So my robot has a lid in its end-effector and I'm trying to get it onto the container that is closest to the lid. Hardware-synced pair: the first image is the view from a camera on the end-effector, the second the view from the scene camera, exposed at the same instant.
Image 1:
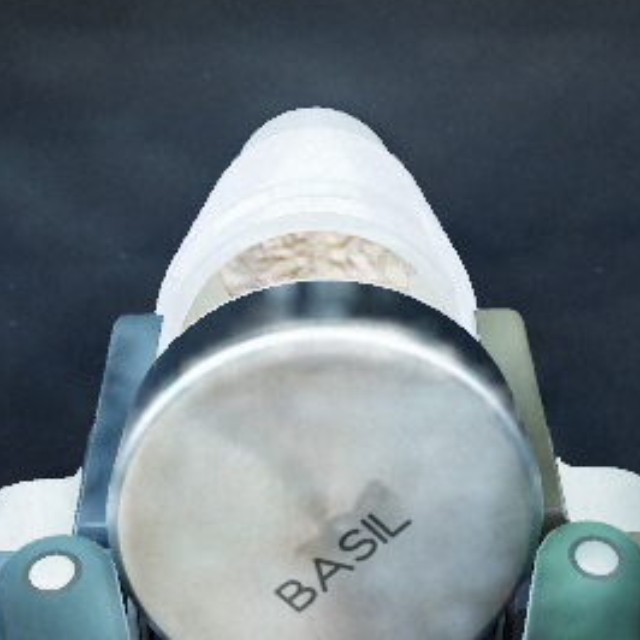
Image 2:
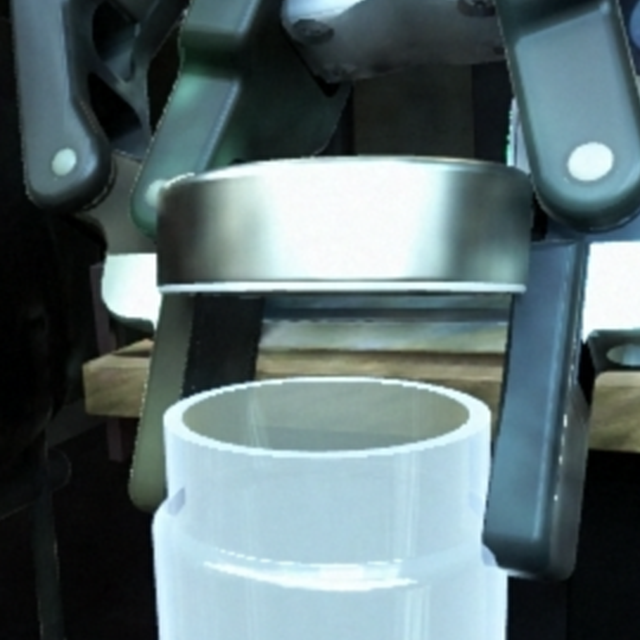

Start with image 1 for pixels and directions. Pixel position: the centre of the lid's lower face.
(324, 460)
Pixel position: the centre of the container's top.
(317, 370)
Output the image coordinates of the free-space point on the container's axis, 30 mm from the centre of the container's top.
(320, 462)
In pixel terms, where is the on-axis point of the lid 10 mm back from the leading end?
(326, 510)
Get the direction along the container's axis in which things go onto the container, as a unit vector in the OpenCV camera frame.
[-0.05, -0.23, 0.97]
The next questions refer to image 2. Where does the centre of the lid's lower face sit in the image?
(332, 294)
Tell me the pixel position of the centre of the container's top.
(320, 410)
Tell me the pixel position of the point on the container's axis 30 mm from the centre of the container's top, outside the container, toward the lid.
(315, 158)
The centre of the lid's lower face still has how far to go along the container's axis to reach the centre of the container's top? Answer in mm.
13.4 mm
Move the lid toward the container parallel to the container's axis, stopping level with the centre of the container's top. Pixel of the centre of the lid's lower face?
(334, 398)
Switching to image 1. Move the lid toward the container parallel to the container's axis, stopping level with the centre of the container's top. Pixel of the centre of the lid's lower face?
(323, 420)
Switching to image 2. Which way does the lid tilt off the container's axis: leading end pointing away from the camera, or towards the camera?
towards
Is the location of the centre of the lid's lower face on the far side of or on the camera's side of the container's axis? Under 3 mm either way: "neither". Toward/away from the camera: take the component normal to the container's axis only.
far side
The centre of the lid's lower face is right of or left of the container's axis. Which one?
right
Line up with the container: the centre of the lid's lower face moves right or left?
left
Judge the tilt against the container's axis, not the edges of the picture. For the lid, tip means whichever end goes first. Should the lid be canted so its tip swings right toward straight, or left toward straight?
Right
